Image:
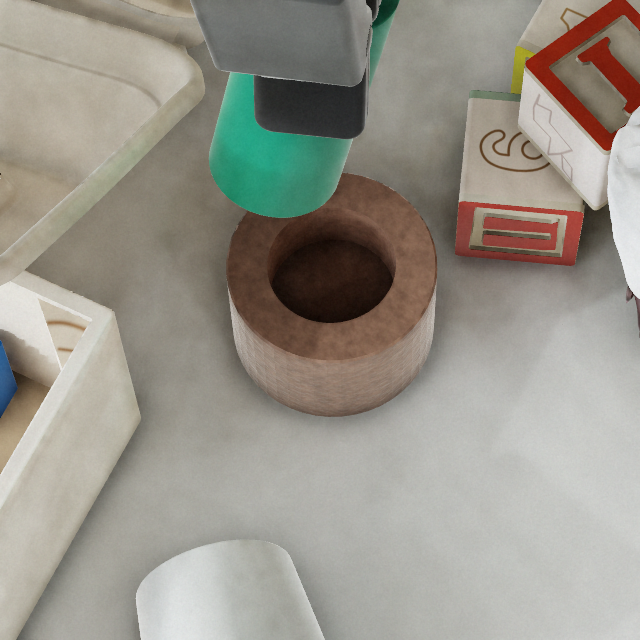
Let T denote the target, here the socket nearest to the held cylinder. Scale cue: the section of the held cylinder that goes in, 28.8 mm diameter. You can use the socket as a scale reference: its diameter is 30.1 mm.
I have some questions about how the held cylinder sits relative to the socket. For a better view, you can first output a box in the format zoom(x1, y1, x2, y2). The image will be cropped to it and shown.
zoom(100, 30, 460, 390)
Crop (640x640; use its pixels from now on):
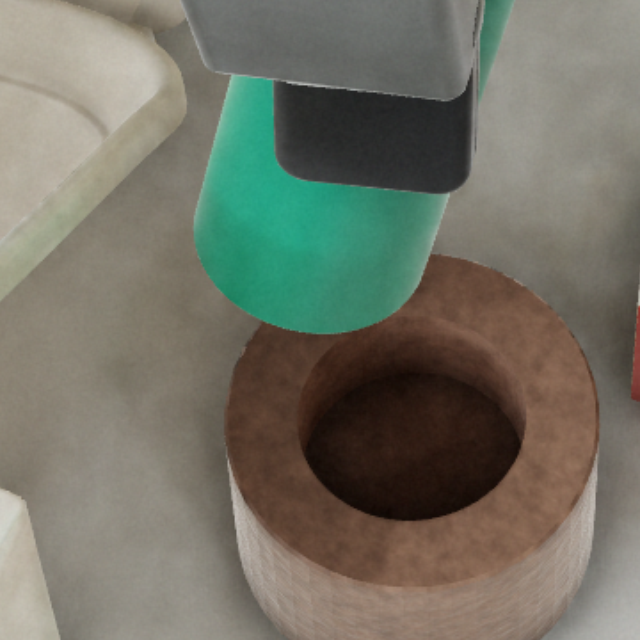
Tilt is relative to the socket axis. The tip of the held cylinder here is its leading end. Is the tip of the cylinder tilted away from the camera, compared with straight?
No
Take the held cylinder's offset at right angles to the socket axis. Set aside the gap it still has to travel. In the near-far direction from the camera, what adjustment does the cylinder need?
Move it nearer the camera.
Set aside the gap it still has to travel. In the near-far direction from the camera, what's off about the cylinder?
It's too far from the camera.
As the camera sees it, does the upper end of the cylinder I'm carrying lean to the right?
Yes
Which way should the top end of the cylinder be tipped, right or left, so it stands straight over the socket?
It should be tipped left.
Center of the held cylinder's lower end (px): (309,241)
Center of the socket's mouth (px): (411,417)
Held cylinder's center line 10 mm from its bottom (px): (324,190)
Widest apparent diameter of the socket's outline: 229 px
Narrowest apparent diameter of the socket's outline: 203 px
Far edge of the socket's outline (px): (405,314)
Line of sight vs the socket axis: 25°
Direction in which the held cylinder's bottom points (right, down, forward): [-0.19, 0.56, 0.81]
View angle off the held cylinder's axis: 39°
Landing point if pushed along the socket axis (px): (322,411)
